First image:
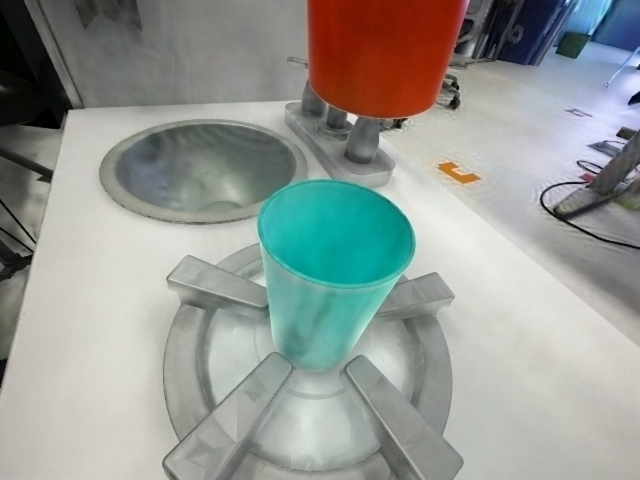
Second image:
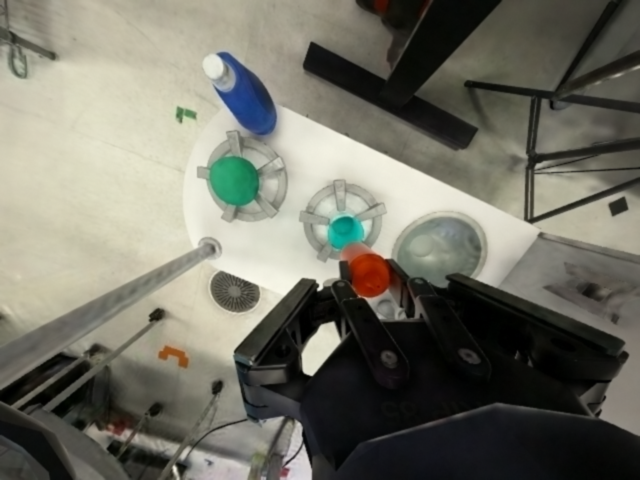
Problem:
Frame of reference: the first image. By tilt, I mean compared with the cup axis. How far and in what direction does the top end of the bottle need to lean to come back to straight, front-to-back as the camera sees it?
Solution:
7° away from the camera
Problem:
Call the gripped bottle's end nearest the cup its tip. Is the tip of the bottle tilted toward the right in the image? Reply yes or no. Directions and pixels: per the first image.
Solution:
yes
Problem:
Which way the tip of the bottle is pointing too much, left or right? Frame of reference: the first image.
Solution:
It points too much to the right.
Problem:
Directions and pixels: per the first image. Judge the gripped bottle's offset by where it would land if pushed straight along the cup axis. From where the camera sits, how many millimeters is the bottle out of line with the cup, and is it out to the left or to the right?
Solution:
1 mm, to the right
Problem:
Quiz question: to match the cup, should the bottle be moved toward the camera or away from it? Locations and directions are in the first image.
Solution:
Toward it
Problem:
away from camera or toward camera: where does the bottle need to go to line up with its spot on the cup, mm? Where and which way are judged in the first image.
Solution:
toward camera, 20 mm
